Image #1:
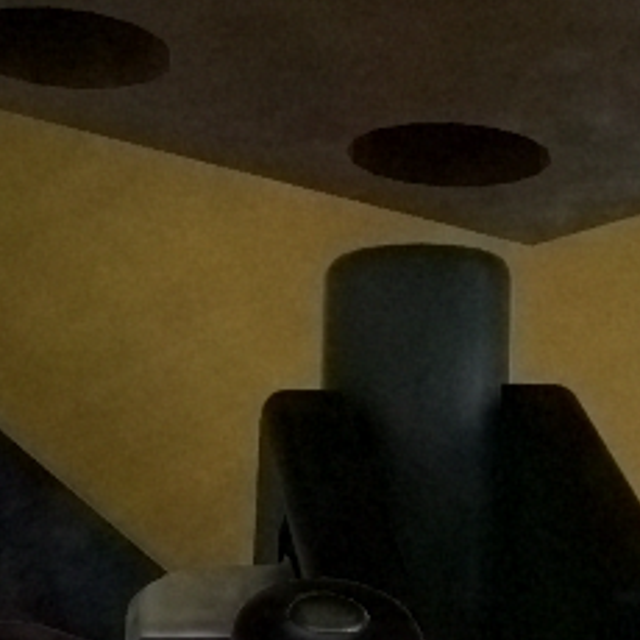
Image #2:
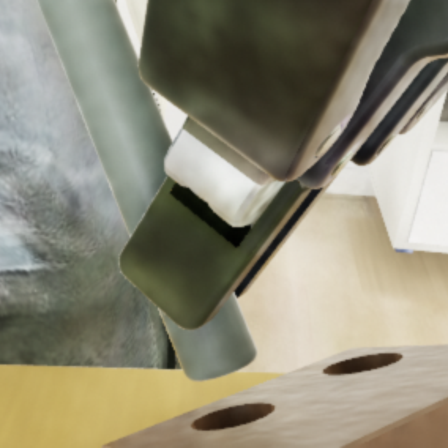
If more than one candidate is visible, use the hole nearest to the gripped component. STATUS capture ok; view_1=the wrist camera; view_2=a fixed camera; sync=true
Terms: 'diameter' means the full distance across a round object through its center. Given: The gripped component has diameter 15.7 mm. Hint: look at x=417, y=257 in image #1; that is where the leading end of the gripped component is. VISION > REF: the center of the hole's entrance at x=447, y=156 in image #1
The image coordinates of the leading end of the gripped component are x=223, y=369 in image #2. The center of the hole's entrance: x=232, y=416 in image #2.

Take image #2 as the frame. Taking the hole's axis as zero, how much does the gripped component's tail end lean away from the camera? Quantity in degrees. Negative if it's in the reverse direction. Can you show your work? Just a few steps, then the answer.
Leading end at x=223, y=369
50 mm back along its center line: x=135, y=149
If it were straight, that would be at x=155, y=143
The difference has a component of 1.3 px toward the camera
At about 0.84 px/mm, that's 1.3 / 0.84 = 1.5 mm
Its tail end leans asin(1.5 / 50) = 2° that way, so its leading end points away from the camera
Answer: -2
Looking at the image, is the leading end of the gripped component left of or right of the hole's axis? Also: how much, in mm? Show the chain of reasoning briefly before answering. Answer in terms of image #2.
Leading end at x=223, y=369, hole at x=232, y=416
Gap along the axis ≈ 9.2 mm
Pushed straight in, it lands at x=236, y=413
Its miss has a component of 4.9 px right
Scale that way ≈ 4.94 px/mm
Offset = 4.9 / 4.94 = 1.0 mm
Answer: Right, 1.0 mm
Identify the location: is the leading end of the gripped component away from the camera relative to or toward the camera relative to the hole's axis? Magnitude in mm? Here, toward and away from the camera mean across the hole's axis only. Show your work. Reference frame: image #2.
Image #2: leading end at x=223, y=369, hole at x=232, y=416
Image #1: leading end at x=417, y=257, hole at x=447, y=156
Let g be the gap along the axis, d the offset away from image #2's camera, and s the offset to the right in image #2
s ≈ 1.0 mm
In image #2 it looks 9.4 mm out along the axis: 0.97 g + 0.23 d = 9.4
In image #1 it looks -1.9 mm across the axis (right is positive): -0.94 d - 0.35 s = -1.9
Solving: g = 9.3 mm, d = 1.6 mm
Answer: Away, 1.6 mm
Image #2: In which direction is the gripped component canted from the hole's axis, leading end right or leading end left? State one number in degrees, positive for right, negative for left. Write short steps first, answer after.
Leading end at x=223, y=369
50 mm back along its center line: x=135, y=149
If it were straight, that would be at x=155, y=143
The difference has a component of 21.1 px left
At about 4.68 px/mm, that's 21.1 / 4.68 = 4.5 mm
Its tail end leans asin(4.5 / 50) = 5° that way, so its leading end points right
Answer: 5
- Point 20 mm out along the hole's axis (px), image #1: x=431, y=383
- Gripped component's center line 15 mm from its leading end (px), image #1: x=415, y=432
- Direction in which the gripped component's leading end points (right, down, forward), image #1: [0.03, -0.99, 0.10]
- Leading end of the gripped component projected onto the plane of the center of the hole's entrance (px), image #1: x=425, y=154
